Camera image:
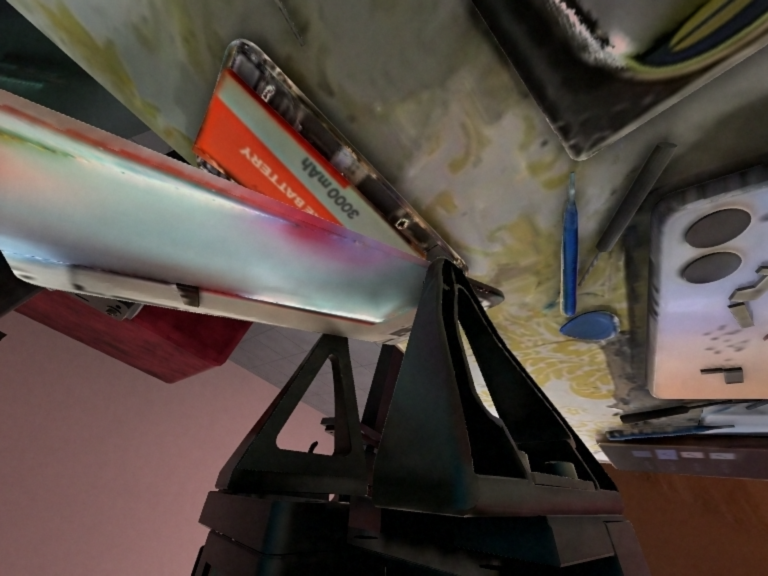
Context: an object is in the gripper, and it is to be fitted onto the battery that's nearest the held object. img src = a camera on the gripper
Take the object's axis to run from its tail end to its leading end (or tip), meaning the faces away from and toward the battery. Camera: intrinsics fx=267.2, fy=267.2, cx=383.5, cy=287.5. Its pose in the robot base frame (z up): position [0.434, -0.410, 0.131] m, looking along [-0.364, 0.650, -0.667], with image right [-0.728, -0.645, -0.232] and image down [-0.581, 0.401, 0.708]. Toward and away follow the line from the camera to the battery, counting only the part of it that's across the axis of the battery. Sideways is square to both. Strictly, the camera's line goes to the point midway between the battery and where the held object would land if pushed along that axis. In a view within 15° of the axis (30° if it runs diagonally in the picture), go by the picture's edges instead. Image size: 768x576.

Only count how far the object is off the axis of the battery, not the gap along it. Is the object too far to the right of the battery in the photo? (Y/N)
Y

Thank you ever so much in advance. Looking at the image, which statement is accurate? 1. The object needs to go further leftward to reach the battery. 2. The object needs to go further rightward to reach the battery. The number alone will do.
1

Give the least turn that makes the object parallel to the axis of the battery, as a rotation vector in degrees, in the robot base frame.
[-2, 24, 0]

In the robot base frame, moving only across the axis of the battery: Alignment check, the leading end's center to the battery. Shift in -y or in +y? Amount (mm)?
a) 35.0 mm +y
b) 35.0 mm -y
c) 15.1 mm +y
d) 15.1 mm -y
c

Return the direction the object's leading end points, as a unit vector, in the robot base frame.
[0.40, 0.03, -0.91]

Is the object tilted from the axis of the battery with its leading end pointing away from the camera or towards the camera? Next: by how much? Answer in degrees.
Towards, 1°

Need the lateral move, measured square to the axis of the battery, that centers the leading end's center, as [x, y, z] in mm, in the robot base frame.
[18.9, 15.1, 0.0]

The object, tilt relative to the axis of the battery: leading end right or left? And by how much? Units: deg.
Left, 24°

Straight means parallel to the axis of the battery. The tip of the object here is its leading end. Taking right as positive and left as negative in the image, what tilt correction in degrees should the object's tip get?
24°

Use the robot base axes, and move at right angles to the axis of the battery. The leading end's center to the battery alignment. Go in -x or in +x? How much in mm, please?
+x, 18.9 mm
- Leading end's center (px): (319, 284)
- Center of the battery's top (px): (315, 207)
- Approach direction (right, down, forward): [0.23, -0.71, 0.67]
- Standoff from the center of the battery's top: 52.9 mm
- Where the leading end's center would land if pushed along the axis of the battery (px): (358, 215)
